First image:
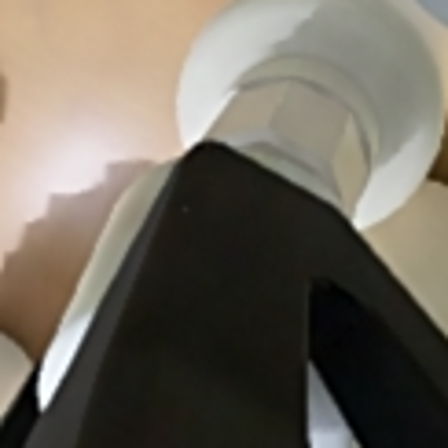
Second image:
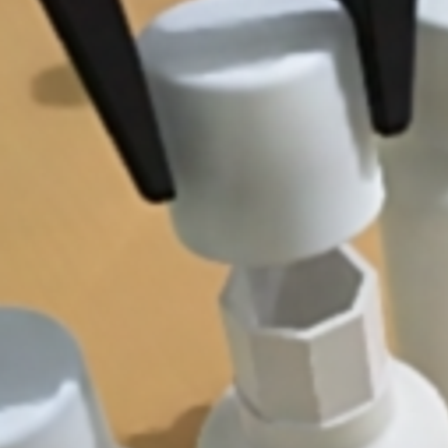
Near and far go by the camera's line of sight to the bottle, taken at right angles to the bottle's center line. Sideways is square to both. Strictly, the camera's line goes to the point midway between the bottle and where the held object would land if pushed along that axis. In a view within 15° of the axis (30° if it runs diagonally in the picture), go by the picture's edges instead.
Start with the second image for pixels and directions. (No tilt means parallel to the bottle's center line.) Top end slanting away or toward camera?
away
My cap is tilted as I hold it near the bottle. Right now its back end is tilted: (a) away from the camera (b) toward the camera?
a
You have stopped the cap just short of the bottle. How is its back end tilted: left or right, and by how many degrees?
Left, 2°
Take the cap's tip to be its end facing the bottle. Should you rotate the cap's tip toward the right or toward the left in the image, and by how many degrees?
Toward the left, 2°
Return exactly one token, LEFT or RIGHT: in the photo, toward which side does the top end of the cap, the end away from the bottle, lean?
LEFT
